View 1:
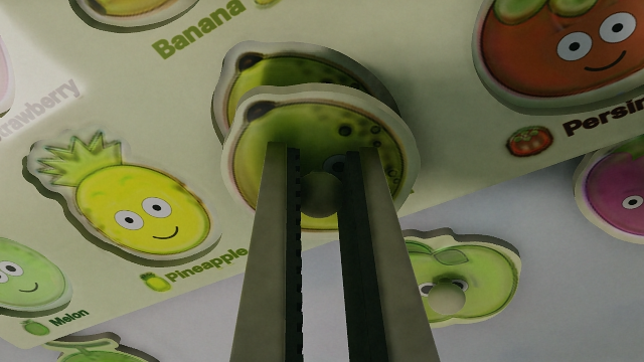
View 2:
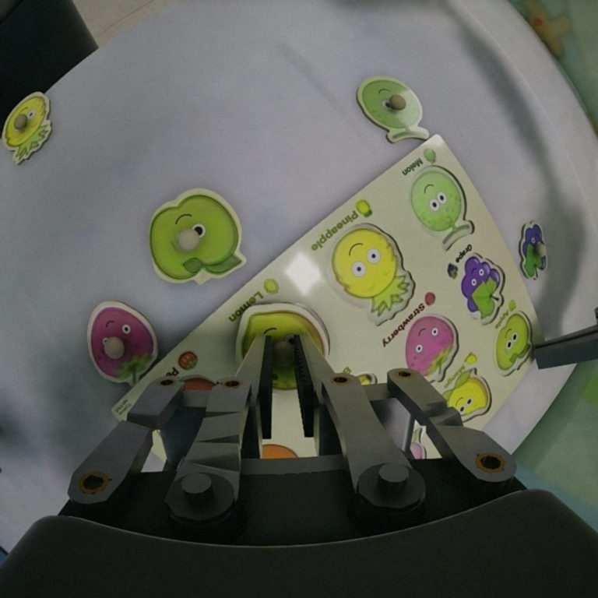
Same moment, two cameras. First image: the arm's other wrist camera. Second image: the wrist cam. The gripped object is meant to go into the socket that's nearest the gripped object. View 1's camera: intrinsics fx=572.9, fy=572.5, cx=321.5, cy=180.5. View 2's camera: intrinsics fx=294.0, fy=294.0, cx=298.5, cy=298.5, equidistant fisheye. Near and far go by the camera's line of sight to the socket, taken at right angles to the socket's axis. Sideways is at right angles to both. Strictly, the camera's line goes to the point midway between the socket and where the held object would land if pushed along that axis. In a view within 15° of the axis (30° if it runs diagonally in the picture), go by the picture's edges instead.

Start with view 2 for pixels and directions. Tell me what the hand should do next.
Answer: Swing the gripped object's back end 6° right, pivoting on its leading end. Move the gripped object 0.0036 m right and 0.0043 m away from the camera. Then slide it straight in.
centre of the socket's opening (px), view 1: x=304, y=126
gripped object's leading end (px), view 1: x=318, y=166
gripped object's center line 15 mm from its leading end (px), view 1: x=320, y=208
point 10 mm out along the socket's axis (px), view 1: x=300, y=150
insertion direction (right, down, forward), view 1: [0.08, -0.69, 0.71]
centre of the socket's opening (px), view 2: x=288, y=346
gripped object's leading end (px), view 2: x=282, y=349
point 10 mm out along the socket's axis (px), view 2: x=291, y=351
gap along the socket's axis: 0.0125 m
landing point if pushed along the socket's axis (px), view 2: x=279, y=343
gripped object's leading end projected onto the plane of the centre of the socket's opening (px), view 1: x=322, y=135
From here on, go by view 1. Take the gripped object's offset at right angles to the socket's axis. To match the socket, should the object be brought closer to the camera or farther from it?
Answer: Closer
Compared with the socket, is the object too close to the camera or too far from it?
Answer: Too far
